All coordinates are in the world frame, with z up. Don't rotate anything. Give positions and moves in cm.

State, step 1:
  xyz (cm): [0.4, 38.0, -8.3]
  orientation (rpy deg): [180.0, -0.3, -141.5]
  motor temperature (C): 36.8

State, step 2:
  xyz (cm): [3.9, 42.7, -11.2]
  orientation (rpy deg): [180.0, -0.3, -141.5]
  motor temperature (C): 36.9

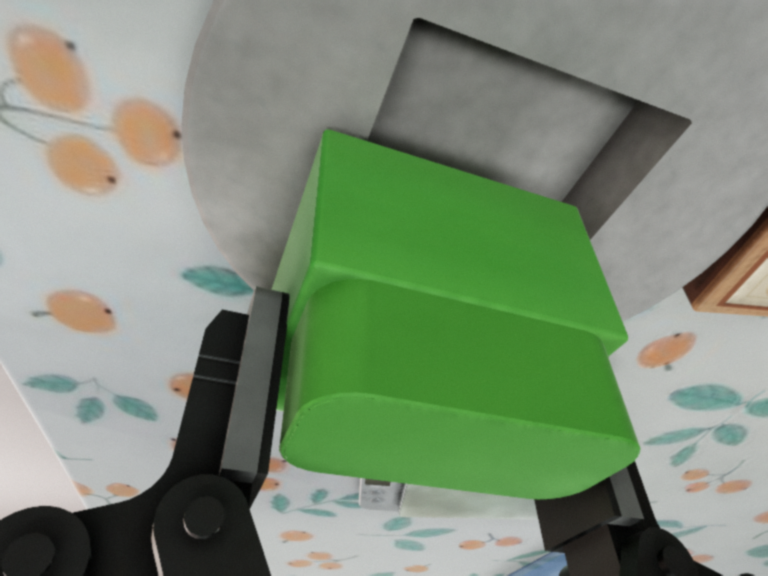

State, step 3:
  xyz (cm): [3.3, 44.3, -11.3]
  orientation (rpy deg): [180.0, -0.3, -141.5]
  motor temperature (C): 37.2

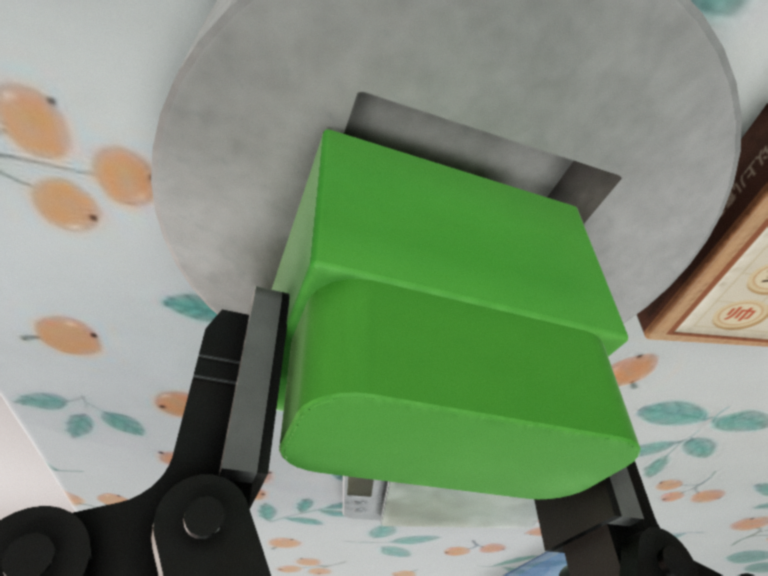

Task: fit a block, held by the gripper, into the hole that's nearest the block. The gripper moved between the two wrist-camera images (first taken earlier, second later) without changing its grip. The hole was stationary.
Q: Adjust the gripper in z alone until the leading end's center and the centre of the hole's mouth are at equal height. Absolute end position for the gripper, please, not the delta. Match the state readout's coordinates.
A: [3.3, 44.3, -11.6]
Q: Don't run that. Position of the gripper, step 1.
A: [0.4, 38.0, -8.3]
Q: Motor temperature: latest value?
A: 37.2 C
